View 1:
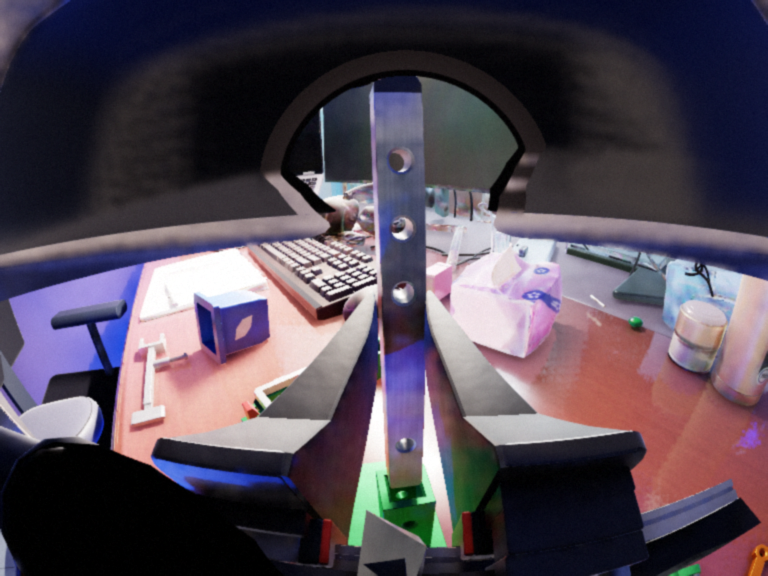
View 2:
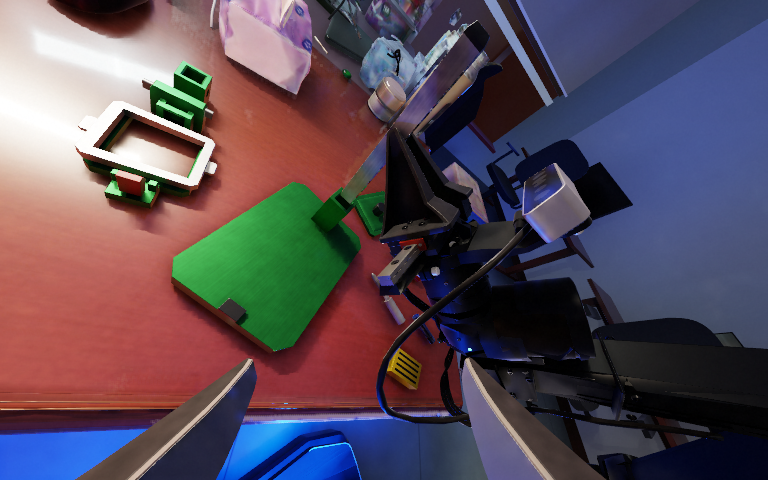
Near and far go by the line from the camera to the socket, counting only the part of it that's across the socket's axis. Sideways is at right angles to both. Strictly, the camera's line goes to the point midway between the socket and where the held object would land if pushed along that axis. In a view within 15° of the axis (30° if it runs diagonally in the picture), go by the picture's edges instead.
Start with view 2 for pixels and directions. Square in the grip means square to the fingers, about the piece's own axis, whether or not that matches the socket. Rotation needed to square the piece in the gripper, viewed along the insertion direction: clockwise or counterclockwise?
Clockwise

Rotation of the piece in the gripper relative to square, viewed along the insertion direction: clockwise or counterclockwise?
Counterclockwise

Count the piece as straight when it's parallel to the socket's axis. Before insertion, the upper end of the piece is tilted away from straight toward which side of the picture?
Left

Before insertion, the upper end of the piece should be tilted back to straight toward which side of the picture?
Right
